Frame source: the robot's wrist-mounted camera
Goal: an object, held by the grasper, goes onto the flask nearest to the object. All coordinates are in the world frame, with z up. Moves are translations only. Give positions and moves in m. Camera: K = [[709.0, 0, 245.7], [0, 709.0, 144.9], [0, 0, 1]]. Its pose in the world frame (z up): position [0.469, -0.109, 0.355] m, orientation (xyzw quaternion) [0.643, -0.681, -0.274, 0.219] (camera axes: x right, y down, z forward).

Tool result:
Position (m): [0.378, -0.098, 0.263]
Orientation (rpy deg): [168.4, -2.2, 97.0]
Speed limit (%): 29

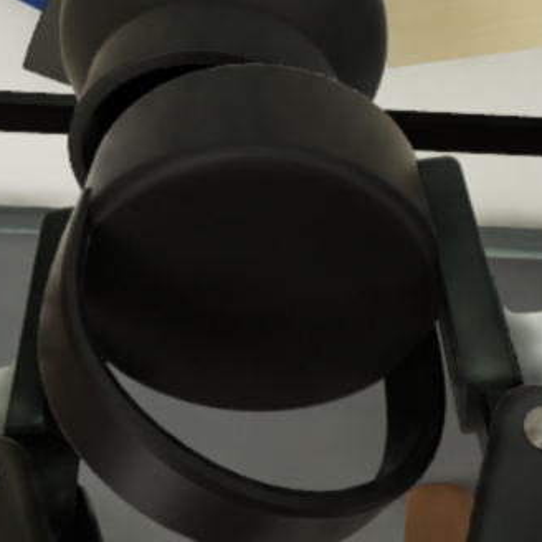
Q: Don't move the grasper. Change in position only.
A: [0.000, 0.000, 0.000]
